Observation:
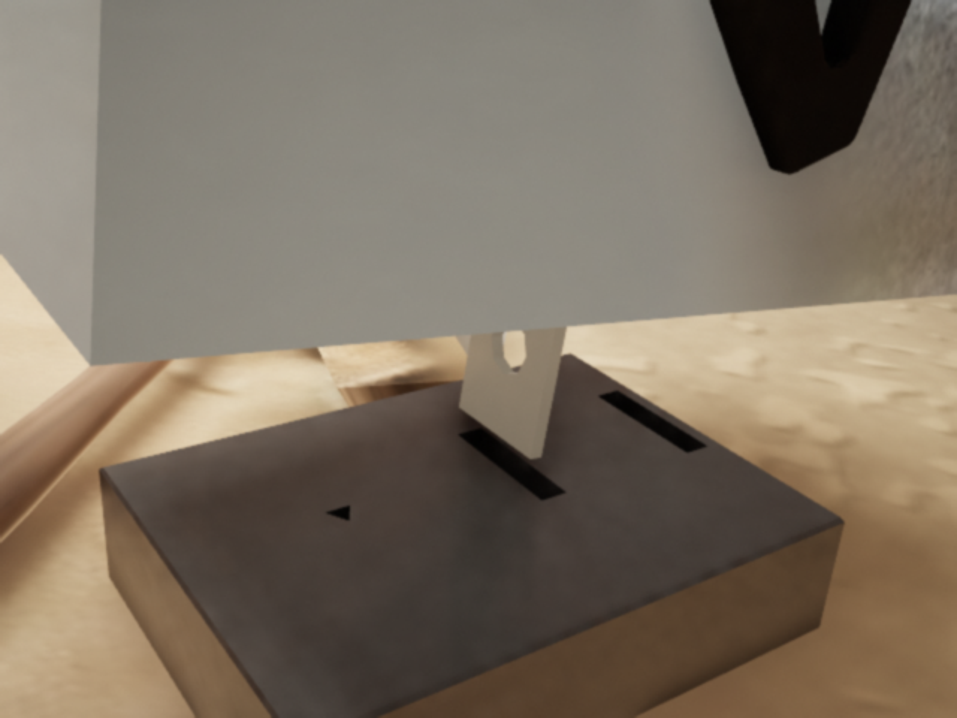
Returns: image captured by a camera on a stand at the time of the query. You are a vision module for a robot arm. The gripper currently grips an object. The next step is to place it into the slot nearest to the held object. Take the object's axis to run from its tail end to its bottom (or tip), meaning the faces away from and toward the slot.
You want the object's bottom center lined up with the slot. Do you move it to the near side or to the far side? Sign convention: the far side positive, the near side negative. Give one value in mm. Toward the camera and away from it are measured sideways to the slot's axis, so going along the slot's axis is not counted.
-8.2

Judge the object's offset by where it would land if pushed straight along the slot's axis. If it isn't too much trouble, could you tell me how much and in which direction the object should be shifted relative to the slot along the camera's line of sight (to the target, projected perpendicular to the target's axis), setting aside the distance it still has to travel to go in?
8.2 mm toward the camera

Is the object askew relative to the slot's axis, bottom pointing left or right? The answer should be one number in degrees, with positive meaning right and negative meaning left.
-5

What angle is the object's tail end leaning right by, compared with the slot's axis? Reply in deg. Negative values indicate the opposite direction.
5

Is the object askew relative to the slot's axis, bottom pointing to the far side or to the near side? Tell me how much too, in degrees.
6° to the near side

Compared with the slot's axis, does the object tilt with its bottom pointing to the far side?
No

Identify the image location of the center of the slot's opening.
(509, 462)

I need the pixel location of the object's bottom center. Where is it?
(498, 432)

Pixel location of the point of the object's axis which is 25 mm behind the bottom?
(519, 309)

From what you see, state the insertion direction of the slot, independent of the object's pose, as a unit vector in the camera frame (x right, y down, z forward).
[-0.06, 0.90, 0.42]

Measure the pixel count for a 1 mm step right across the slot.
5.4

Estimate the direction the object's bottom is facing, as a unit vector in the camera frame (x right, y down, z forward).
[-0.15, 0.93, 0.34]

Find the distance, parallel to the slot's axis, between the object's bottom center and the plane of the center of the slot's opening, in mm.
1.7 mm

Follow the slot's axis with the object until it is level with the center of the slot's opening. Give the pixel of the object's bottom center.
(497, 439)

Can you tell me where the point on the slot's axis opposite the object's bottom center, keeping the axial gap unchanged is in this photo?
(510, 454)
